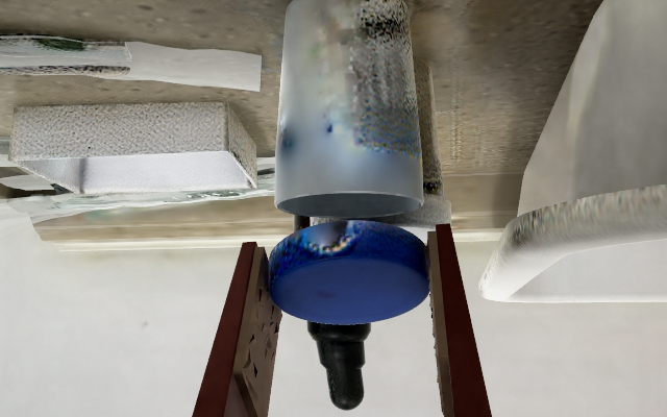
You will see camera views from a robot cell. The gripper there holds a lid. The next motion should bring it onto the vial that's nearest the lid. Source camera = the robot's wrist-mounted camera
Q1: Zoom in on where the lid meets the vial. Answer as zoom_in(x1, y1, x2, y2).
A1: zoom_in(190, 100, 440, 350)
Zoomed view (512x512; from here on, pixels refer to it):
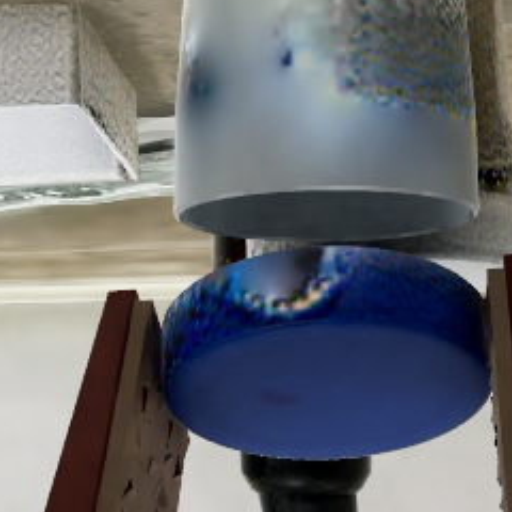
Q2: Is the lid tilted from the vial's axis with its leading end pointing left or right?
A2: Left
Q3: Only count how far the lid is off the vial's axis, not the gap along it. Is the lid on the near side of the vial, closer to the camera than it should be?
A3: No
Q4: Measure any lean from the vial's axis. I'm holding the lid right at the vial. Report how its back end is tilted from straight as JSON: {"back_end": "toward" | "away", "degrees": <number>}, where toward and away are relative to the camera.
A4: {"back_end": "toward", "degrees": 22}
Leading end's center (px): (325, 327)
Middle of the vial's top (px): (326, 218)
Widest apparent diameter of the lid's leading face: 326 px
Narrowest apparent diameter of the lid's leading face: 152 px
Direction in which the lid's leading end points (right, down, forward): [-0.03, -0.85, 0.52]
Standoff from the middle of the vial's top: 12.4 mm
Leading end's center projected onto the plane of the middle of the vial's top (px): (324, 228)
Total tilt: 22°
